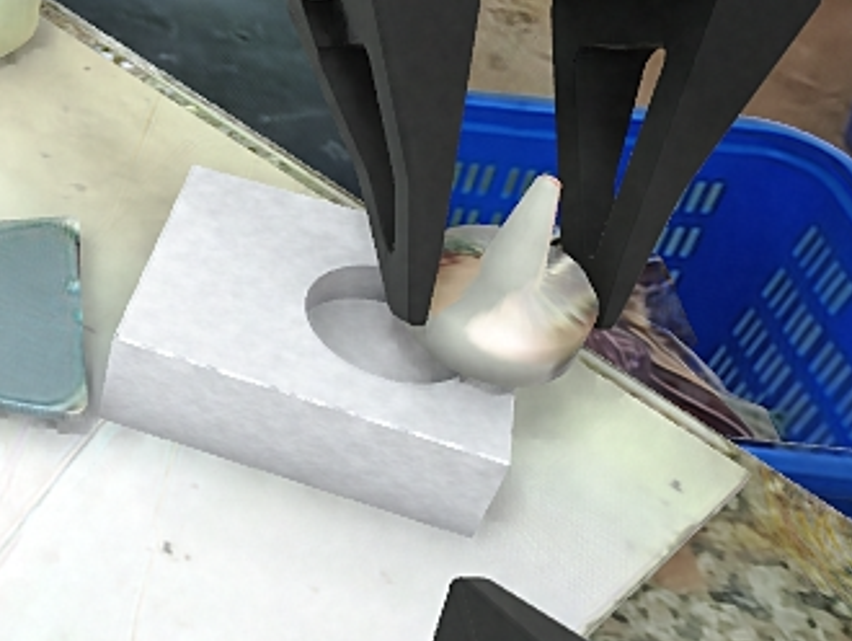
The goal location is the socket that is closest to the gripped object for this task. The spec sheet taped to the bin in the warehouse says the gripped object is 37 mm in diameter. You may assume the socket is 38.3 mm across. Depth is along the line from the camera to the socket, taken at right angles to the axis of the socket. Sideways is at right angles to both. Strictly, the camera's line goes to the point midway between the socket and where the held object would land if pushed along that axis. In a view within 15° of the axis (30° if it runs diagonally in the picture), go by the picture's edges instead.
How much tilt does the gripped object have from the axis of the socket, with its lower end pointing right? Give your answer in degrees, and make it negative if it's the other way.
1
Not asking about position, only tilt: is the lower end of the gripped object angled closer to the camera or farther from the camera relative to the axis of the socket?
Farther
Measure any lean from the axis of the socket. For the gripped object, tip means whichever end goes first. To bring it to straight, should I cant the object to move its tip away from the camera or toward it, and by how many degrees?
Tip toward the camera, 5°
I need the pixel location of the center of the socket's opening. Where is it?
(391,321)
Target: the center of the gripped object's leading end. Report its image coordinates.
(487,324)
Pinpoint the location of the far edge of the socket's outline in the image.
(413,274)
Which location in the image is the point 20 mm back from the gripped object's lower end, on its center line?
(515,258)
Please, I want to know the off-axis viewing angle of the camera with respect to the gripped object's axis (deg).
48
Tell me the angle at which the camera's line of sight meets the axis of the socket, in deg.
51
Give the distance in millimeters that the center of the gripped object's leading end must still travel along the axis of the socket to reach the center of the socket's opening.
3.9 mm
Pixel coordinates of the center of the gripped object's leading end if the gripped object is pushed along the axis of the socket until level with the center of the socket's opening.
(481,336)
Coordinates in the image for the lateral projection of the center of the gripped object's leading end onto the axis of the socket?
(396,308)
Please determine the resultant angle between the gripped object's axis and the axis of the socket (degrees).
5
